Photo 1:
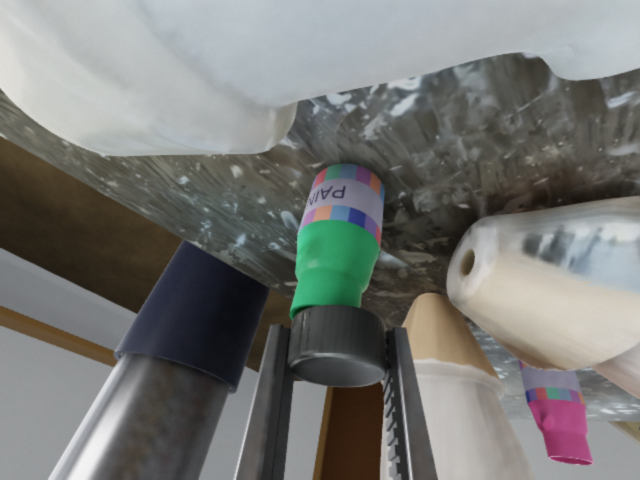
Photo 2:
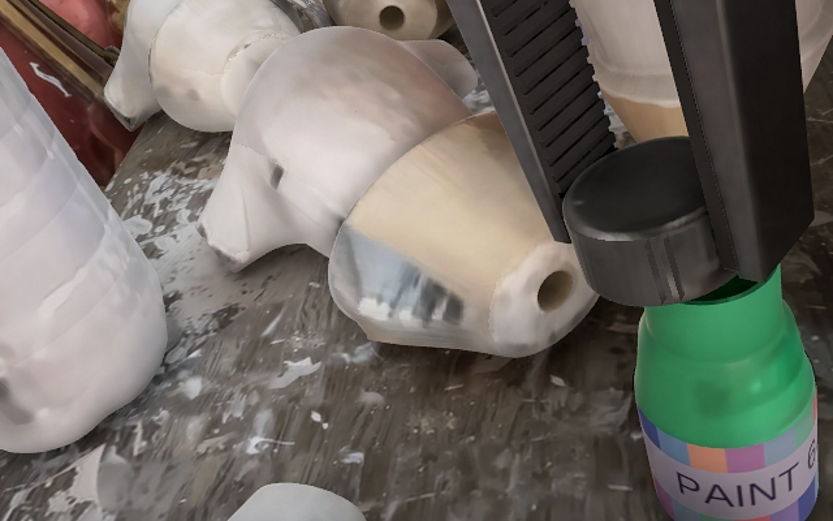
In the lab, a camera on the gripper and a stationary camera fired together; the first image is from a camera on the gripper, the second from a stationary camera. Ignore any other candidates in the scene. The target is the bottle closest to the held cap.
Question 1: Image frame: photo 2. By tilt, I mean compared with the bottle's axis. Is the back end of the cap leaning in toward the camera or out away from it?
away
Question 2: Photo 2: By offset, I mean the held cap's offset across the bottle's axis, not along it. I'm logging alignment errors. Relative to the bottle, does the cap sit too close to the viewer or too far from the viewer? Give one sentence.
It sits too far from the viewer.
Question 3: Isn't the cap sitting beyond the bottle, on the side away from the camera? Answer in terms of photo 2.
Yes
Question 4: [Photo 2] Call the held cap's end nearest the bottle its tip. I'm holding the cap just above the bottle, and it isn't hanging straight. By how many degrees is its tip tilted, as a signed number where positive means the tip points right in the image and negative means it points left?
5.5°
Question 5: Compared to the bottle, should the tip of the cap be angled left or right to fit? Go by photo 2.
Left.
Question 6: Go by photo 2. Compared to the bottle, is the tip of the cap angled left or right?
Right.
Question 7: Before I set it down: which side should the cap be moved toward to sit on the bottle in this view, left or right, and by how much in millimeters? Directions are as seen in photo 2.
Right, 7 millimeters
